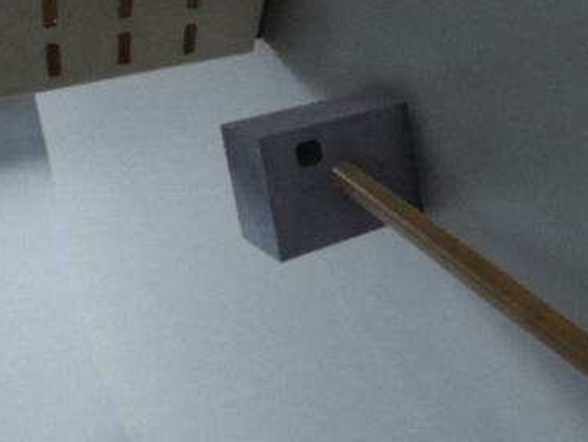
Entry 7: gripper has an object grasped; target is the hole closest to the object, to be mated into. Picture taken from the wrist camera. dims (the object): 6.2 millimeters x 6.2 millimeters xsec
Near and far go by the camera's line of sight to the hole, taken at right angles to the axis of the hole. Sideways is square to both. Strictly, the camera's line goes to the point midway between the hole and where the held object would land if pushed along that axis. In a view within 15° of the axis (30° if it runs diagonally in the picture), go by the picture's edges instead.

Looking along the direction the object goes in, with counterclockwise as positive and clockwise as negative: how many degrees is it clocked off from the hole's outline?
8.3°
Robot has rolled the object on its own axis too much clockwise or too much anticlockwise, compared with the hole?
anticlockwise
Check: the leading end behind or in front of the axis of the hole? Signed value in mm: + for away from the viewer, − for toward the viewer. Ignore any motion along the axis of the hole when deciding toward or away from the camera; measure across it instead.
6
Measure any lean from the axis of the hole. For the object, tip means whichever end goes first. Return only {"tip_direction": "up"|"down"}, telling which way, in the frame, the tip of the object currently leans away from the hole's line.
{"tip_direction": "up"}
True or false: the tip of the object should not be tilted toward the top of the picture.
True
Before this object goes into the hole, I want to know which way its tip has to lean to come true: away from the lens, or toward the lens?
Toward the lens
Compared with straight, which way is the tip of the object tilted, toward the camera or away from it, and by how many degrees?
Away from the camera, 2.1°
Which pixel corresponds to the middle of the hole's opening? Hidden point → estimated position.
(309, 153)
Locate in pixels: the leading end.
(341, 172)
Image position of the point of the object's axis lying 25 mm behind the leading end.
(374, 196)
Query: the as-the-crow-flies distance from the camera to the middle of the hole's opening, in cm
26.9 cm
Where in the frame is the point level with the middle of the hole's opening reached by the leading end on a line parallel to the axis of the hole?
(324, 166)
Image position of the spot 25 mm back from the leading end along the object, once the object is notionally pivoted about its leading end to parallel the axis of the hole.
(381, 187)
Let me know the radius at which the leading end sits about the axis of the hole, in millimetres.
6
